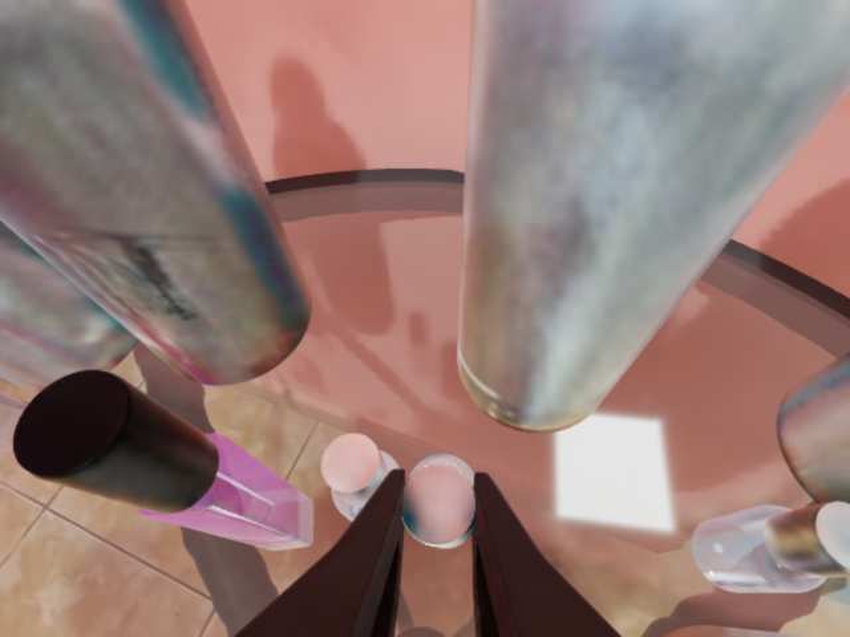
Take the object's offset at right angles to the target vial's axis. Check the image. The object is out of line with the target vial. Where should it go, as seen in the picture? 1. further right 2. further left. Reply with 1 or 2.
2
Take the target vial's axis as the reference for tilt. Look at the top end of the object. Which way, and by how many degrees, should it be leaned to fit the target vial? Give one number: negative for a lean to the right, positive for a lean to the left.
-4°
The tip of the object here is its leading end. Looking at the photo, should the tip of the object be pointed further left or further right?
It should be pointed further left.
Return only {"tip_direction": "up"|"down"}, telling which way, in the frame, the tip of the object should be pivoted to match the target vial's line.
{"tip_direction": "down"}
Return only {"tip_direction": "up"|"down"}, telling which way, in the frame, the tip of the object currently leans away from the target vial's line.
{"tip_direction": "up"}
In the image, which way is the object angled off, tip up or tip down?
Tip up
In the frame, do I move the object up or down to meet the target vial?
up
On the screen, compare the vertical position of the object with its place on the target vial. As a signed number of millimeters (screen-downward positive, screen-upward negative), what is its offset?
+11 mm
